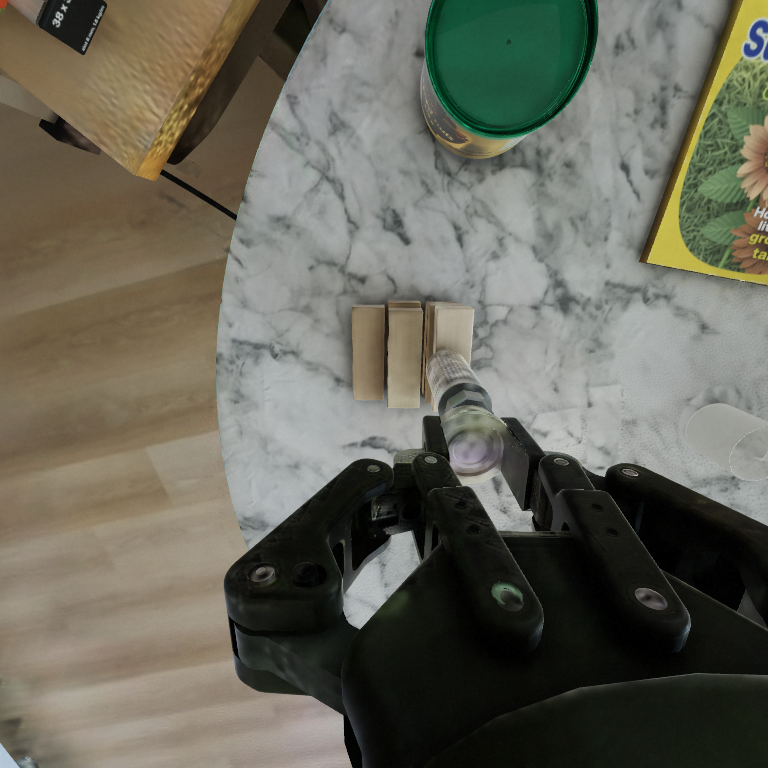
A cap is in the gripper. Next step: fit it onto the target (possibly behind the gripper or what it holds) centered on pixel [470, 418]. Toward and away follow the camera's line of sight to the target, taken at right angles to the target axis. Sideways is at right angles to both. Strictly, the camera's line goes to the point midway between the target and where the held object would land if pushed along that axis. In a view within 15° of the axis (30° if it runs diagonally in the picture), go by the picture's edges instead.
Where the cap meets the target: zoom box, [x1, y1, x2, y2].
[380, 340, 510, 470]
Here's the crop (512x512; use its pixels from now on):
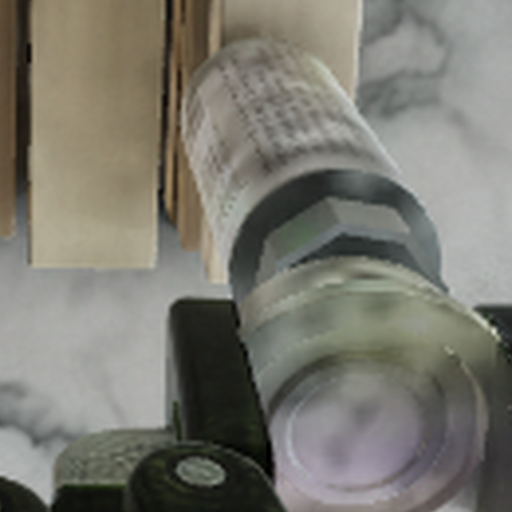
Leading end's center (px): x=336, y=366
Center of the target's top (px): x=355, y=309
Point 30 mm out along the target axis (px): x=410, y=420
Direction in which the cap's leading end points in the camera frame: [0.01, -0.45, 0.89]
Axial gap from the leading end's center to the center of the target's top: 23.5 mm
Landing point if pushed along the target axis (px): x=301, y=284
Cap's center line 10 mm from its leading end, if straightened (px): x=354, y=408

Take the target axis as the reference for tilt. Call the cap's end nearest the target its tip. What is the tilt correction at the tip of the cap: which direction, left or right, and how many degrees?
Left, 3.8°

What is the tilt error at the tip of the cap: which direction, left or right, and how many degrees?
Right, 3.8°

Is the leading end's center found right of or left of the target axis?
Left

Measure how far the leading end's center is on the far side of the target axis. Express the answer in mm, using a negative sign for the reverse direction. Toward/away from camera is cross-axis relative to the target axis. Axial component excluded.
-6.0

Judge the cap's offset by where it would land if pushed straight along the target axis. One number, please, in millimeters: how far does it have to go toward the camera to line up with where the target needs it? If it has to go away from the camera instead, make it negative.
-6.0 mm

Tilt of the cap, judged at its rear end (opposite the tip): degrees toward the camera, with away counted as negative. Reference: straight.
-7.1°

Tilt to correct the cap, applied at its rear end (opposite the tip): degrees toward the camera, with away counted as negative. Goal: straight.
7.1°
